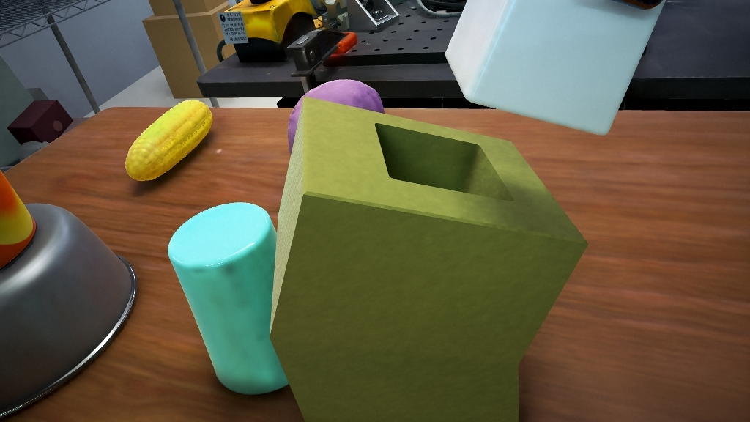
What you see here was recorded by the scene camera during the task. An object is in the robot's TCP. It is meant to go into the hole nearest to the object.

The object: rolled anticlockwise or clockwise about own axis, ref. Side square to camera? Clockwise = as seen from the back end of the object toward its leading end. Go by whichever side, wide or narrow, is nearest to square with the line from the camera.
Anticlockwise

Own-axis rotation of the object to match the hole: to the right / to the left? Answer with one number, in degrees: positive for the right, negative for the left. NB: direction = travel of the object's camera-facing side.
5

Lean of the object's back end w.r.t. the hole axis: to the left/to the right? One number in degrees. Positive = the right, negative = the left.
0

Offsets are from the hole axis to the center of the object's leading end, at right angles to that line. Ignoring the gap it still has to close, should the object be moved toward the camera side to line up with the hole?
No

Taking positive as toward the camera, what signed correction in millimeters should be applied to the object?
-7.3 mm

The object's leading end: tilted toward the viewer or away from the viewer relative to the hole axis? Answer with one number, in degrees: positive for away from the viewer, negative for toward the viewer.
1
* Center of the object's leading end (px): (518, 93)
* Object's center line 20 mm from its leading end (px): (552, 14)
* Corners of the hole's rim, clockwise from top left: (374, 122), (479, 144), (515, 202), (389, 178)
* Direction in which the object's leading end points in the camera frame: [-0.26, 0.82, 0.51]
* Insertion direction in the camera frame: [-0.26, 0.83, 0.50]
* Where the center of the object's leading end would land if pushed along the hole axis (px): (479, 185)
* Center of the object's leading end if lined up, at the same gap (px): (473, 70)
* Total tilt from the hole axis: 1°
